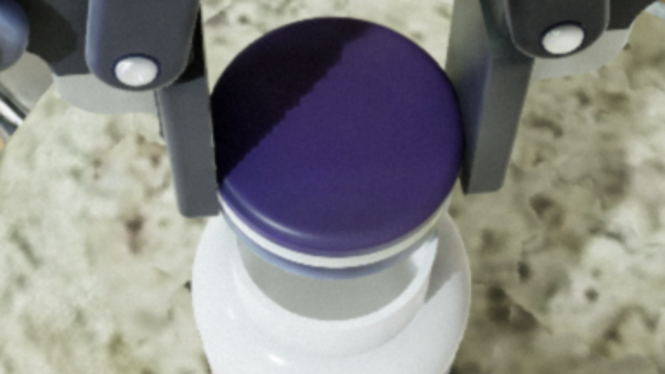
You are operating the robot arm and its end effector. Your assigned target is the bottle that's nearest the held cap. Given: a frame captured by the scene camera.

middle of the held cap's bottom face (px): (332, 163)
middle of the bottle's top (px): (332, 227)
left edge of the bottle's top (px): (225, 224)
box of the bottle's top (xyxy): [226, 134, 437, 331]
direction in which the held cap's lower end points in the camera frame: [-0.02, 0.51, 0.86]
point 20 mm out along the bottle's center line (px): (333, 172)

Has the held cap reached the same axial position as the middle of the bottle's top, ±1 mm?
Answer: no
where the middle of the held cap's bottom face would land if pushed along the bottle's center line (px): (332, 172)
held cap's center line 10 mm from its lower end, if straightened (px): (333, 135)

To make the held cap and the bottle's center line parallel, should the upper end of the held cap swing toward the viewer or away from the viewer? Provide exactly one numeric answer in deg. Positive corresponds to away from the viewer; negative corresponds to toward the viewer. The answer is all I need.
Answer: +1

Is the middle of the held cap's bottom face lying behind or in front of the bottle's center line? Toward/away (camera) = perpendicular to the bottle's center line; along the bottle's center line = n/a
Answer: behind
